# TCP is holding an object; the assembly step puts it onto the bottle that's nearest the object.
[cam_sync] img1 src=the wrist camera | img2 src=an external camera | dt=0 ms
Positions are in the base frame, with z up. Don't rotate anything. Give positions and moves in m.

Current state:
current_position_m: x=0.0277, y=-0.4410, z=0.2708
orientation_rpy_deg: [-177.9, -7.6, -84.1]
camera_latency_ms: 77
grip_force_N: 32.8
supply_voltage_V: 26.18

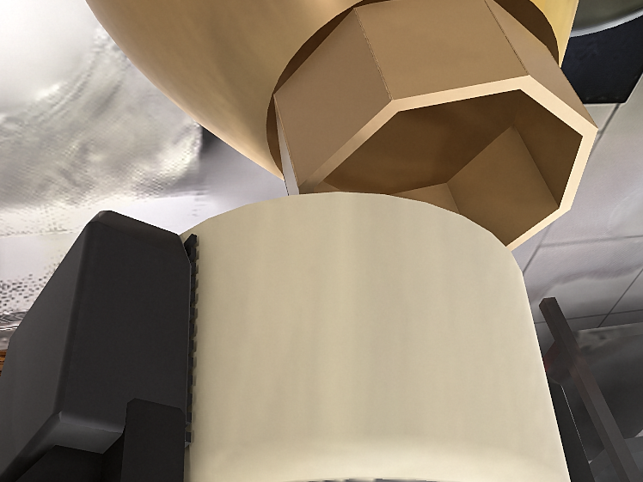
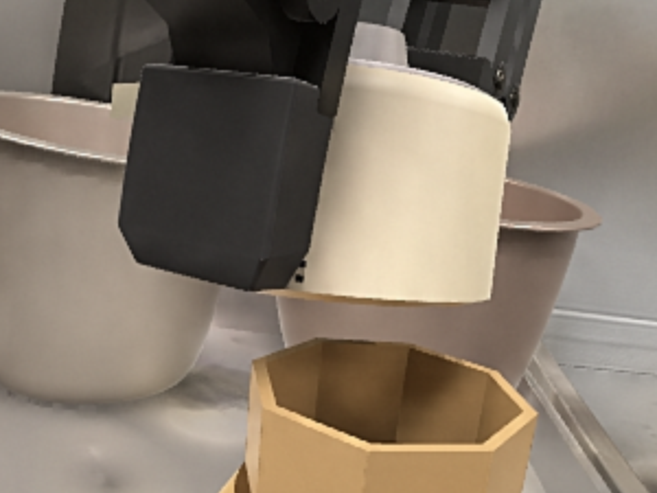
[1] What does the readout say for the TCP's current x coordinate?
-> 0.0277 m
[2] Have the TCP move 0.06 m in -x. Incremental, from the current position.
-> x=-0.0600, y=0.0000, z=0.0000
